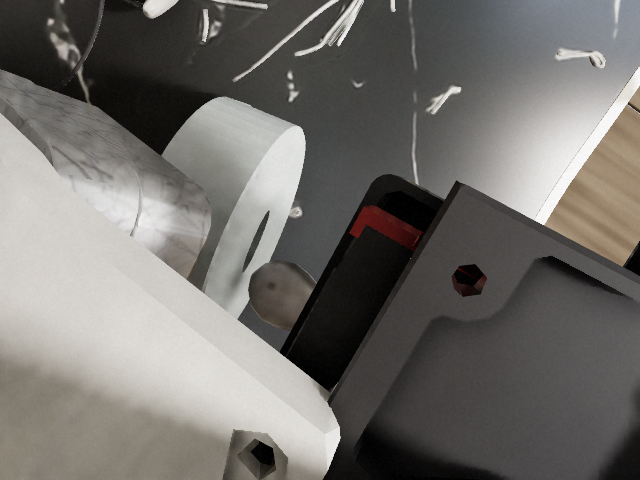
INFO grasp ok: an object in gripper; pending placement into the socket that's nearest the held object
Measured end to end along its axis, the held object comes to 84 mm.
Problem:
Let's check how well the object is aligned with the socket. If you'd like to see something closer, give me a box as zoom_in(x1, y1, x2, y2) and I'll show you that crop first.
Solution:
zoom_in(140, 170, 320, 350)
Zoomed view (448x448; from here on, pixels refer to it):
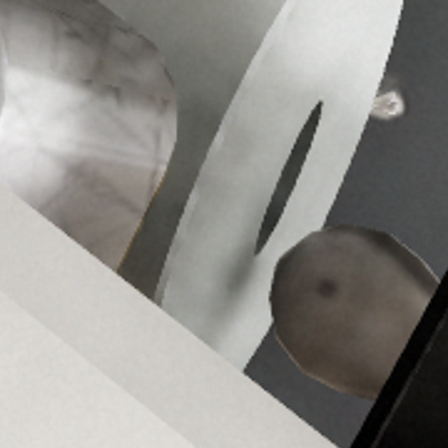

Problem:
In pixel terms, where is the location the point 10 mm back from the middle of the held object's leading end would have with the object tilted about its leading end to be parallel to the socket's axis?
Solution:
(365, 298)

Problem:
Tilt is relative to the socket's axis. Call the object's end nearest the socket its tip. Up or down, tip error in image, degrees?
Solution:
Up 9°

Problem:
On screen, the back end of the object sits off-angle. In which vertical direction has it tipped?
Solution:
Down

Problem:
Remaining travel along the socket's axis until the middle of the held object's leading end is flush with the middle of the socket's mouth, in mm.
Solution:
3.4 mm

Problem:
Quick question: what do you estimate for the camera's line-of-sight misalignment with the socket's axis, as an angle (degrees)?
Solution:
78

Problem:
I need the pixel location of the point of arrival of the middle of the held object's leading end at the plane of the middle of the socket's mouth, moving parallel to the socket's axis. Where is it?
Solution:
(255, 249)

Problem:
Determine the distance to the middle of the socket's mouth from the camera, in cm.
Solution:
16.1 cm

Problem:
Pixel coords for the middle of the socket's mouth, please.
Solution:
(288, 178)

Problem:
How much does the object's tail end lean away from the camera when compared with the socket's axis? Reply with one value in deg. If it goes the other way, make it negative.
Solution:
-12

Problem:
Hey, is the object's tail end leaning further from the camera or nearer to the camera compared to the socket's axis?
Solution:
Nearer

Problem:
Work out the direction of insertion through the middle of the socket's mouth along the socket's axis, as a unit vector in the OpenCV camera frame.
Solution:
[-0.91, -0.39, 0.10]

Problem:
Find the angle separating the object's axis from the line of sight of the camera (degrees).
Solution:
68

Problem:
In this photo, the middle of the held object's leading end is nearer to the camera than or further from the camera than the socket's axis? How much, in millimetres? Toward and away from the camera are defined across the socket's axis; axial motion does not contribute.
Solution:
0.9 mm nearer

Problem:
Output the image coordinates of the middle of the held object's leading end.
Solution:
(282, 261)

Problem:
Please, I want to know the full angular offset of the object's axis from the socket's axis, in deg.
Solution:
15
